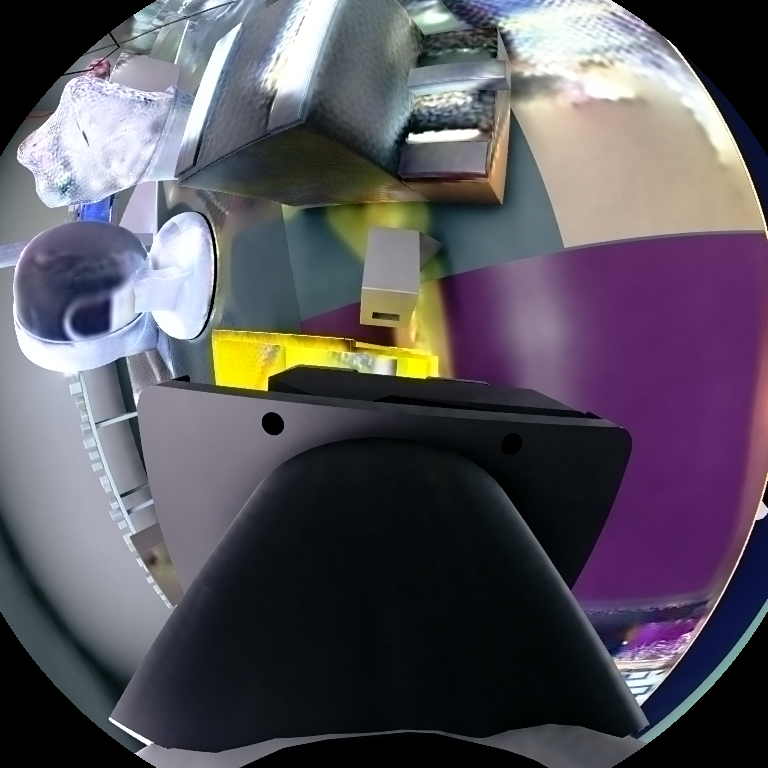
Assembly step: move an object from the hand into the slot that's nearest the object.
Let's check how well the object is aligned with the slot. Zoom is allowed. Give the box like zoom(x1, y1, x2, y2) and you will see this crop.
zoom(340, 280, 440, 380)
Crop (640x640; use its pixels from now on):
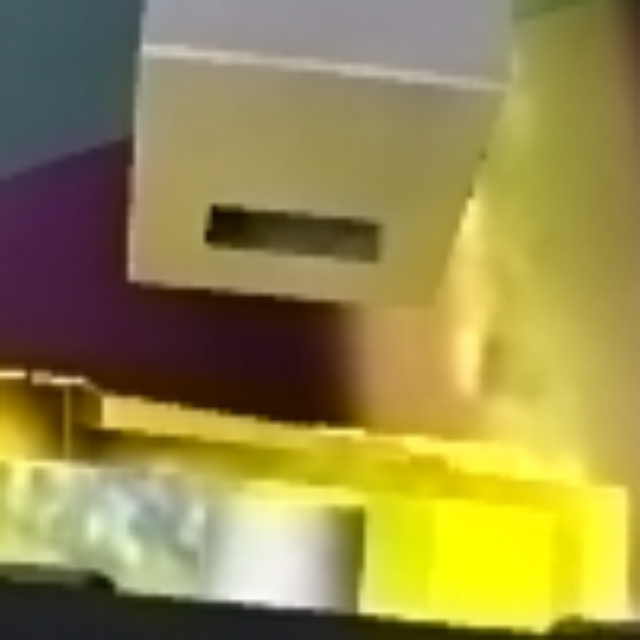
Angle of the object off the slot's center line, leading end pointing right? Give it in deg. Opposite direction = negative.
1
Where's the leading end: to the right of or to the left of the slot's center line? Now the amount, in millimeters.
right, 0.6 mm
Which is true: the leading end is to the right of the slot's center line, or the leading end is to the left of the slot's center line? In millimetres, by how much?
right, 0.6 mm
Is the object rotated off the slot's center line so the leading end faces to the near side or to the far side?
near side
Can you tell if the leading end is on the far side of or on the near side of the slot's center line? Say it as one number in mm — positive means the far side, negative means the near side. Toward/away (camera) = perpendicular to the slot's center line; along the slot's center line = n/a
4.0
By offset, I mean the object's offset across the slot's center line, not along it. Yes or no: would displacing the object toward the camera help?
Yes
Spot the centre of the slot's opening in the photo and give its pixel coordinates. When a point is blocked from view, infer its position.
x=297, y=234
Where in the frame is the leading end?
x=287, y=510
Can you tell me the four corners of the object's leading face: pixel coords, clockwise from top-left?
x=206, y=495, x=368, y=508, x=366, y=524, x=208, y=511
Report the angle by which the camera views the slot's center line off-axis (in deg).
59°
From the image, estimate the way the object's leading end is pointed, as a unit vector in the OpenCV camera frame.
[0.08, -0.97, 0.21]
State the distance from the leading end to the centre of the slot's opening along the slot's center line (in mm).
23.5 mm
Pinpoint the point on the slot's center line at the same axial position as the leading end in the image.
x=281, y=489
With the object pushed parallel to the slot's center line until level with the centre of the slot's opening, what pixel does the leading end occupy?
x=302, y=259
